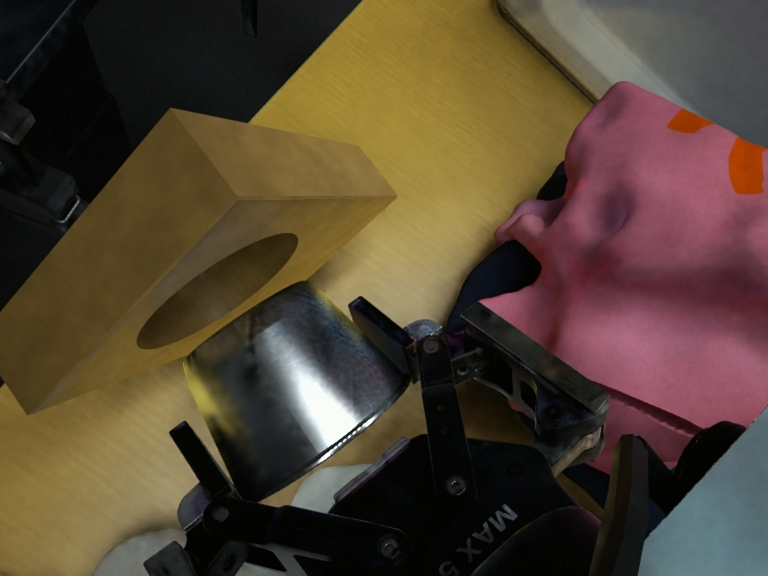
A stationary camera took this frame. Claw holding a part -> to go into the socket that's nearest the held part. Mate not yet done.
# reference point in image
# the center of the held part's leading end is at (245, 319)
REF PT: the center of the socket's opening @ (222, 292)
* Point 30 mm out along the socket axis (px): (270, 357)
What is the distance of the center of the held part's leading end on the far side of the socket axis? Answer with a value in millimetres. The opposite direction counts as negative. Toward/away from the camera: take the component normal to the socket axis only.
16
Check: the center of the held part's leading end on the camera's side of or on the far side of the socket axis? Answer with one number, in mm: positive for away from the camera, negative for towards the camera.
16
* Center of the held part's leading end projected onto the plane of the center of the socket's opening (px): (230, 299)
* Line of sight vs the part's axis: 85°
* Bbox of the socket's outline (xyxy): [136, 232, 298, 349]
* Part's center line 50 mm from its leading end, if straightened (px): (322, 423)
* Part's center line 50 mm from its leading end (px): (318, 425)
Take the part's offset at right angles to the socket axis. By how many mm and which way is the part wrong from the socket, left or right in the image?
1 mm right
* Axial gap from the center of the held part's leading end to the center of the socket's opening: 10 mm
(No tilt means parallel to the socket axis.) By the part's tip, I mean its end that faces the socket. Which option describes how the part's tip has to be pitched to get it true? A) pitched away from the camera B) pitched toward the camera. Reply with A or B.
A
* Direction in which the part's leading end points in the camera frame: [-0.57, -0.82, 0.00]
